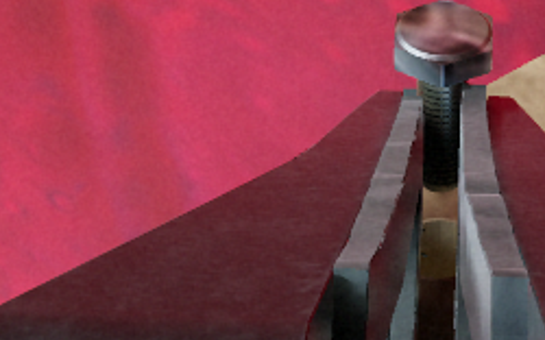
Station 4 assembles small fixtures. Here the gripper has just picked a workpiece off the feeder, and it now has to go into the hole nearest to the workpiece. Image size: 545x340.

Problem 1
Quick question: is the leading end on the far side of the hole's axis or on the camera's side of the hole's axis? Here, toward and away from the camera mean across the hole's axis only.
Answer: far side
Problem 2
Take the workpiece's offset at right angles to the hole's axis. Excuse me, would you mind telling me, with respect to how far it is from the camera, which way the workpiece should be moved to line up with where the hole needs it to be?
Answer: Nearer the camera
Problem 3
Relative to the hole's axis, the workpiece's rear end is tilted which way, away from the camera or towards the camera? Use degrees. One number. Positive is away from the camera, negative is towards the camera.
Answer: 4
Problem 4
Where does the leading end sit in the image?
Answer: (440, 179)
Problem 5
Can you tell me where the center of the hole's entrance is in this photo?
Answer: (439, 248)
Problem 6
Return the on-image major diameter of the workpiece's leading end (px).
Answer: 48
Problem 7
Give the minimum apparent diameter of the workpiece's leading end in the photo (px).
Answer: 33
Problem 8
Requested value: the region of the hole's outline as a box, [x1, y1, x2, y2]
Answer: [401, 220, 477, 278]
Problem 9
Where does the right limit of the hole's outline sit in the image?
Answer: (478, 249)
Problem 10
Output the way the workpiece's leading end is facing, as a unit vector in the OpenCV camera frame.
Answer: [0.02, 0.78, 0.63]
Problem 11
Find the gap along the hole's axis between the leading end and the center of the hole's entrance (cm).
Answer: 0.84
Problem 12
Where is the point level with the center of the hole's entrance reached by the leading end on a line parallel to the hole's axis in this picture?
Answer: (440, 231)
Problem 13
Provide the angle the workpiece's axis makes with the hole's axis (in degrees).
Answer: 4
